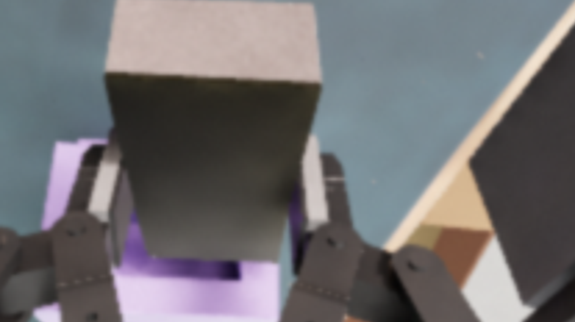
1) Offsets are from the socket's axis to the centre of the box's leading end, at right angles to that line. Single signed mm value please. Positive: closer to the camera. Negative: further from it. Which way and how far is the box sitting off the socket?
-2.2
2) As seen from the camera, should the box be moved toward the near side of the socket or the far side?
near
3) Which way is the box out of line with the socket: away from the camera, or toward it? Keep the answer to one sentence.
It is out of line away from the camera.
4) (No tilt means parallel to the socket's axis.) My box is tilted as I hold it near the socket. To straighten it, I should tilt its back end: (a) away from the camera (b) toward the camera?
b
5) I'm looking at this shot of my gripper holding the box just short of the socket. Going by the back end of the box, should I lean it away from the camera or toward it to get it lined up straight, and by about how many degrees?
Toward the camera, 3°
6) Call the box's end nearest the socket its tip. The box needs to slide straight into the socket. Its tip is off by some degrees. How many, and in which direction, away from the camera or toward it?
3 degrees, toward the camera.
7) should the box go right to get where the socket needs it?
no
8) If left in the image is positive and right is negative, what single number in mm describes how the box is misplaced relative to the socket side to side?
-14.7 mm
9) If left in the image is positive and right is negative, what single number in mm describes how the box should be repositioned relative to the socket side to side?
+14.7 mm
